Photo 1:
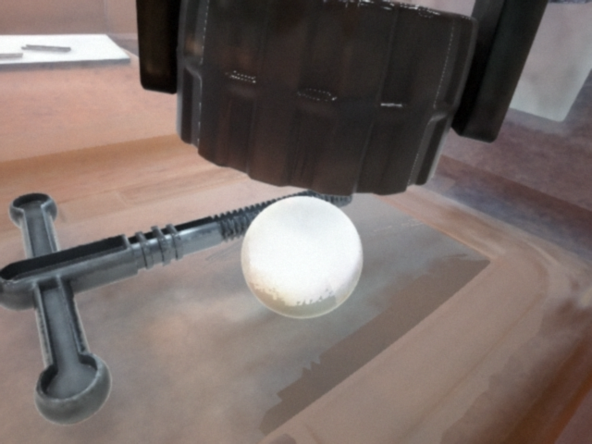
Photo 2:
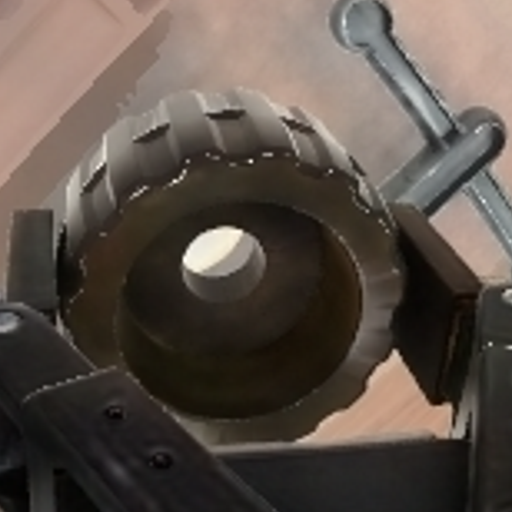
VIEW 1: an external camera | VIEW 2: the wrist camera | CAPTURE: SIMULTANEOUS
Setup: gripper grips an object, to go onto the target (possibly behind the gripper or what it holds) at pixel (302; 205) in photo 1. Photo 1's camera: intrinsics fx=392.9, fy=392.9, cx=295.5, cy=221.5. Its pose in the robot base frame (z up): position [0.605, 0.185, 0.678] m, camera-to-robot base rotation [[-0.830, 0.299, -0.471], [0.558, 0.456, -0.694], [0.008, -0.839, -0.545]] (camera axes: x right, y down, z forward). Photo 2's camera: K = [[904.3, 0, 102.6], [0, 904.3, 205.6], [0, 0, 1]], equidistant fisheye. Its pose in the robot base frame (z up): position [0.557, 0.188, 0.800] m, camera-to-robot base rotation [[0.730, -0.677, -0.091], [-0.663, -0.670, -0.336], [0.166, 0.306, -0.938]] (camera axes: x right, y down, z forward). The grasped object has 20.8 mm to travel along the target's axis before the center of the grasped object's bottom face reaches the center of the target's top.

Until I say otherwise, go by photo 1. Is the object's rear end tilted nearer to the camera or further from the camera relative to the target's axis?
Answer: further
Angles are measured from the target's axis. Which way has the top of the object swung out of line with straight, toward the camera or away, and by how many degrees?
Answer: Away from the camera, 3°
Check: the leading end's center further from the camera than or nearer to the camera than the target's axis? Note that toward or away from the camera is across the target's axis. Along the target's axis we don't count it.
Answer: nearer
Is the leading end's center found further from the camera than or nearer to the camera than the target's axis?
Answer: nearer
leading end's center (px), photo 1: (307, 139)
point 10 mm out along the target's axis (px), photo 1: (303, 172)
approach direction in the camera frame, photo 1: [-0.01, 0.84, 0.54]
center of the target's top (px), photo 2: (193, 222)
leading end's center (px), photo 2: (215, 239)
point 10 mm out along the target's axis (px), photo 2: (205, 238)
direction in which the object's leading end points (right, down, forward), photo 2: [-0.02, -0.37, 0.93]
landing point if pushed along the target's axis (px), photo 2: (187, 206)
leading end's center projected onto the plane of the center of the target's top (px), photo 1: (305, 212)
